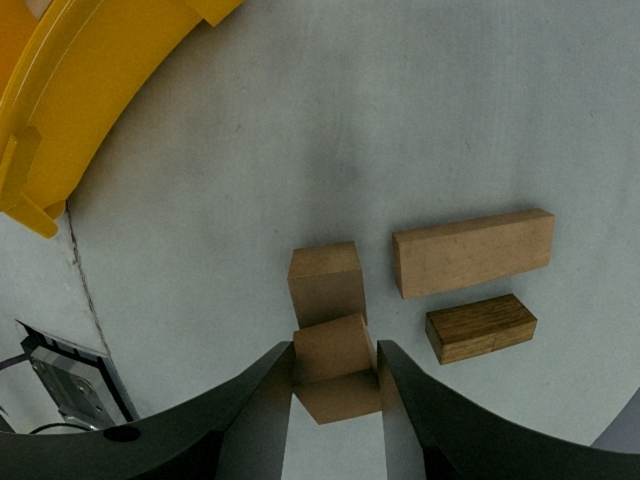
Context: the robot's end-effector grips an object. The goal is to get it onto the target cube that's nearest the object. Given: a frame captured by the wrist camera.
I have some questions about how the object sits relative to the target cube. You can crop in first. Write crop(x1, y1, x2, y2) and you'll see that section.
crop(210, 220, 440, 450)
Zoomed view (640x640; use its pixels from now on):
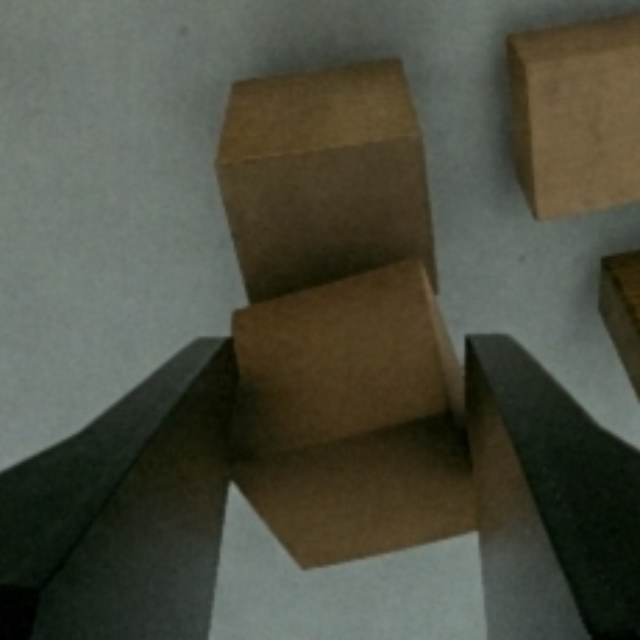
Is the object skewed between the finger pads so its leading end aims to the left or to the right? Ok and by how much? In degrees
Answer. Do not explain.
Left, 4.5°
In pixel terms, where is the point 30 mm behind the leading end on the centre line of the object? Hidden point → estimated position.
(367,502)
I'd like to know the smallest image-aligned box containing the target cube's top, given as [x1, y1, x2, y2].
[211, 132, 441, 324]
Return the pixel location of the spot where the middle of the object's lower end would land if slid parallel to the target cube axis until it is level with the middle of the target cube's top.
(353,335)
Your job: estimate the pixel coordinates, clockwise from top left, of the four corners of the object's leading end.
(229,308), (418,253), (466,379), (299,425)
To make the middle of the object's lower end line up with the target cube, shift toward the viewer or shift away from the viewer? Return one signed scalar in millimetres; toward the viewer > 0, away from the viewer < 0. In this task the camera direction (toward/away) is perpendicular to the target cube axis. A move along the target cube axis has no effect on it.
20
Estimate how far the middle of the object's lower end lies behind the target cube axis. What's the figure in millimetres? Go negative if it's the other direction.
20
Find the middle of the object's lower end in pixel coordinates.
(354,348)
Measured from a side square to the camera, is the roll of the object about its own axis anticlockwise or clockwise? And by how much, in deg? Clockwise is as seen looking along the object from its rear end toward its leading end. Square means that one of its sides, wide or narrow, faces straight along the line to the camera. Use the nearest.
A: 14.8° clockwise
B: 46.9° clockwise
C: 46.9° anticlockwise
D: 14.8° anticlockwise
D
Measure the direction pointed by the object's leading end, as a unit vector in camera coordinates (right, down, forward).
[-0.02, -0.41, 0.91]
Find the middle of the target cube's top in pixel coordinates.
(332,236)
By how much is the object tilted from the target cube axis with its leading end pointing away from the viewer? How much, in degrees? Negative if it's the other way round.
-3.3
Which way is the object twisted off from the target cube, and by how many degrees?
Counterclockwise, 11.1°
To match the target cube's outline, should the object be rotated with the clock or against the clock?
with
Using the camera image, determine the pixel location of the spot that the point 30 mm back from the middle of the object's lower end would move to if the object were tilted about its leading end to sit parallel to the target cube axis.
(363,495)
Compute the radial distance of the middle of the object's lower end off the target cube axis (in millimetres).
20 mm
